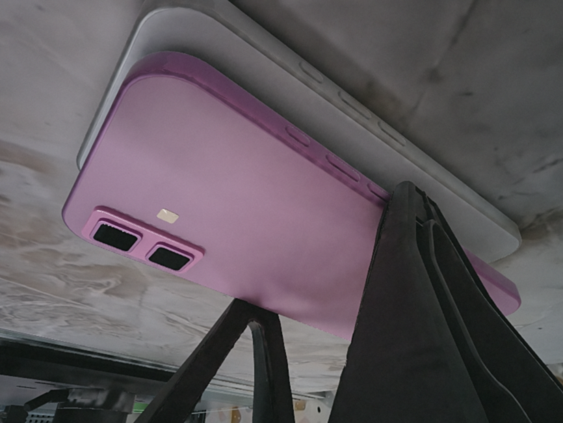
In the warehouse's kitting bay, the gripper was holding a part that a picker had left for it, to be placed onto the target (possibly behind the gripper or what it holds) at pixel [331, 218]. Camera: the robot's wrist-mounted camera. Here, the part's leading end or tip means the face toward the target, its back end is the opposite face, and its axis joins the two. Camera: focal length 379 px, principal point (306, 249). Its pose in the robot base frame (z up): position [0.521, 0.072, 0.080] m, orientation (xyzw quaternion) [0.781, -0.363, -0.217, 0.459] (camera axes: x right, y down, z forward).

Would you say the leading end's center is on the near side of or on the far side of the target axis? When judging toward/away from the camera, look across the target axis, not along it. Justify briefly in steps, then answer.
Leading end at (322, 255), target at (331, 218)
Gap along the axis ≈ 11.1 mm
Pushed straight on, it lands at (321, 228)
Its miss has a component of 9.7 px to the far side
Scale that way ≈ 1.56 px/mm
Offset = 9.7 / 1.56 = 6.2 mm
Answer: far side
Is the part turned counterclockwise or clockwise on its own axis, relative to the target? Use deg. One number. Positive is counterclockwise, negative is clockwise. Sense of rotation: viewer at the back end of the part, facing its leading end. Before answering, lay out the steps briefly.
Across its leading end, its midline runs from (95, 139) to (445, 319)
Matched to the target, that would run from (95, 140) to (446, 319)
So it's rolled about 0°
Answer: 0
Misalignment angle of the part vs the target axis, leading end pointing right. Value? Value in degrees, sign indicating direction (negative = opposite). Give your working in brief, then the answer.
Leading end at (322, 255)
10 mm back along its center line: (321, 281)
If it were straight, that would be at (322, 282)
The difference has a component of 0.7 px left
At about 3.05 px/mm, that's 0.7 / 3.05 = 0.2 mm
Its back end leans asin(0.2 / 10) = 1° that way, so its leading end points right
Answer: 1
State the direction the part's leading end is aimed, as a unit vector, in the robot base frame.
[-0.06, -0.08, -0.99]
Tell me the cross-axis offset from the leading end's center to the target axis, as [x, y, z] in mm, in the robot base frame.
[6.8, 1.8, 0.0]
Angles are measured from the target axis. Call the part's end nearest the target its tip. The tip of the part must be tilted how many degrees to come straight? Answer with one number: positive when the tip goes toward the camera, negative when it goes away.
+6°
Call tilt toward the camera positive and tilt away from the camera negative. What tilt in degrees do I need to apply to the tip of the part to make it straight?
+6°
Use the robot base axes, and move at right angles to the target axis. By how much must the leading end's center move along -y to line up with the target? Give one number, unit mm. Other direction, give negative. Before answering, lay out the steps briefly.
Move right ≈ 3.4 mm, along [0.69, -0.73, 0.00]
Move to the far side ≈ -6.2 mm, along [-0.73, -0.69, 0.00]
y: 3.4 × -0.73 + -6.2 × -0.69 = 1.8 mm
Answer: -1.8
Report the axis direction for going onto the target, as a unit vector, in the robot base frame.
[0.00, 0.00, -1.00]
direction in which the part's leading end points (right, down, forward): [0.03, -0.82, 0.57]
